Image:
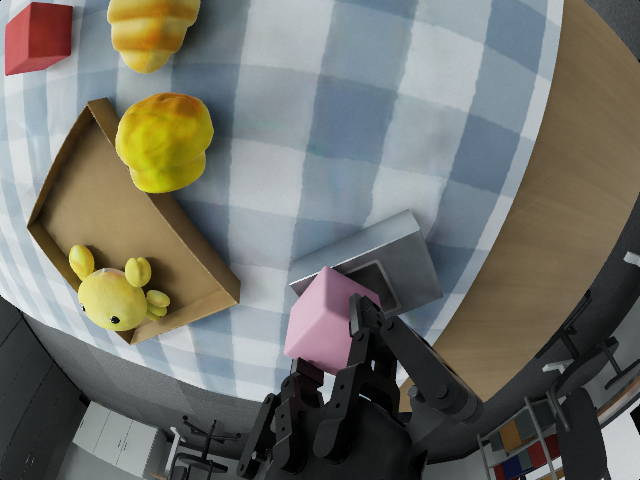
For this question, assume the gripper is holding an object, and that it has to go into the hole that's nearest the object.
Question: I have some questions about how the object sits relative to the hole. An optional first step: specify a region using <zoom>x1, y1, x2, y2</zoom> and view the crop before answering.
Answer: <zoom>190, 190, 430, 430</zoom>
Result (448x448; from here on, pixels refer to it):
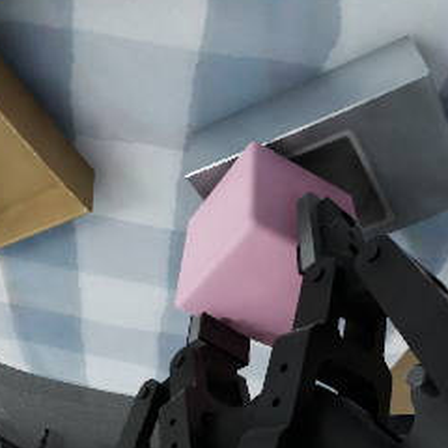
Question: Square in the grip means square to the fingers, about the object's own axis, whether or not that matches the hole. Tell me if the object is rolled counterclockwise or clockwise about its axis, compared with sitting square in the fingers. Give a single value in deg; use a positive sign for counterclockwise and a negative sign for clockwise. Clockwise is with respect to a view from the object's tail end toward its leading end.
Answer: 10
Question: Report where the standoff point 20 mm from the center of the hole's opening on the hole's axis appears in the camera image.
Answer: [317, 237]
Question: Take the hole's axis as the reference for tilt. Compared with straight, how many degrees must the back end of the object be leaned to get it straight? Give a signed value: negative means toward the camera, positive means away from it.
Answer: +6°
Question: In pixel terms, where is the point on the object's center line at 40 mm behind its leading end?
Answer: [271, 278]
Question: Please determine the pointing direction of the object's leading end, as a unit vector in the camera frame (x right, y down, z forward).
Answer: [0.03, -0.42, 0.90]
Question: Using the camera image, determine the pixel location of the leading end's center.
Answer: [269, 208]
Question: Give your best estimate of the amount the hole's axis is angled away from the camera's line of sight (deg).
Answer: 43°
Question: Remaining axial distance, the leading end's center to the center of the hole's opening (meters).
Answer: 0.0037 m
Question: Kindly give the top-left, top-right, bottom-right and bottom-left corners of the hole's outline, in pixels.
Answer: [229, 182], [347, 134], [389, 218], [284, 256]
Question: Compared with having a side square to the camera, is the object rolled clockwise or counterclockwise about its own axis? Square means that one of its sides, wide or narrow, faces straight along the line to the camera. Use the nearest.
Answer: clockwise
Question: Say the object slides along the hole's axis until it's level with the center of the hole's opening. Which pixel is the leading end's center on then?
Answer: [269, 202]
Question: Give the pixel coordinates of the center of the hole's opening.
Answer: [313, 202]
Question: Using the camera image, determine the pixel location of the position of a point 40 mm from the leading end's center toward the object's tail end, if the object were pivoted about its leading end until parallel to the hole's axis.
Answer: [270, 286]
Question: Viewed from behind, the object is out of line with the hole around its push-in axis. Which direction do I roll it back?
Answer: Clockwise
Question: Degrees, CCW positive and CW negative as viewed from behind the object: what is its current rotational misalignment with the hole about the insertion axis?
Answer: 28°
